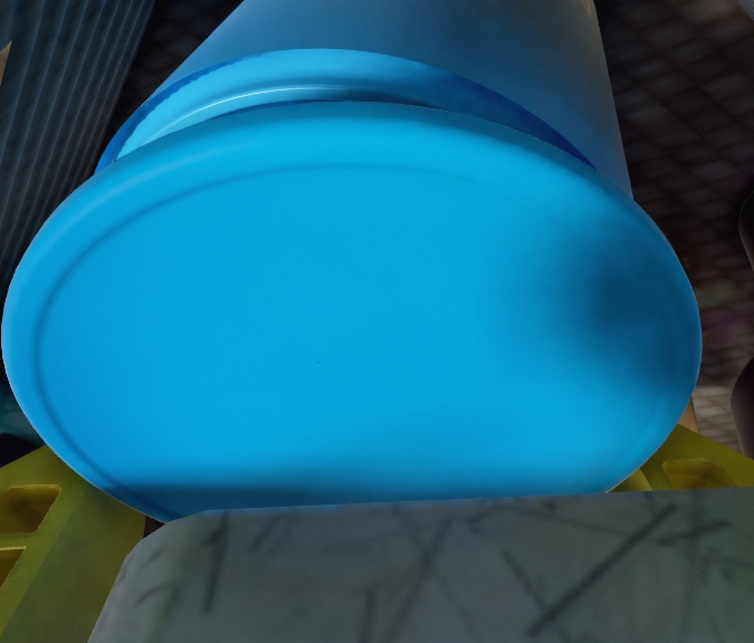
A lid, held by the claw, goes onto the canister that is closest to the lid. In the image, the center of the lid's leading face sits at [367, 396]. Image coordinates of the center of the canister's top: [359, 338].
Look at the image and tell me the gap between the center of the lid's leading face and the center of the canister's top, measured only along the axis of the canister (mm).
12 mm

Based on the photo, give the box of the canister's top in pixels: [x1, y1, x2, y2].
[97, 82, 630, 479]

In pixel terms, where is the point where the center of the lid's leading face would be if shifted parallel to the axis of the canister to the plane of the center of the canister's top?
[380, 344]

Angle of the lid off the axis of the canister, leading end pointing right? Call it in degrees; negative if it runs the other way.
-10

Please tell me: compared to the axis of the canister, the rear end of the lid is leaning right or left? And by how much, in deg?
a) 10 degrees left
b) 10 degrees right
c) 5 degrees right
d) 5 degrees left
b

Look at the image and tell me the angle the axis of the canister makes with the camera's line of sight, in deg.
48 degrees

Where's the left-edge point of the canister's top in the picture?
[96, 272]

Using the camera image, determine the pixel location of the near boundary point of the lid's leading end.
[448, 108]

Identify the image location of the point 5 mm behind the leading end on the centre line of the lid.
[367, 422]
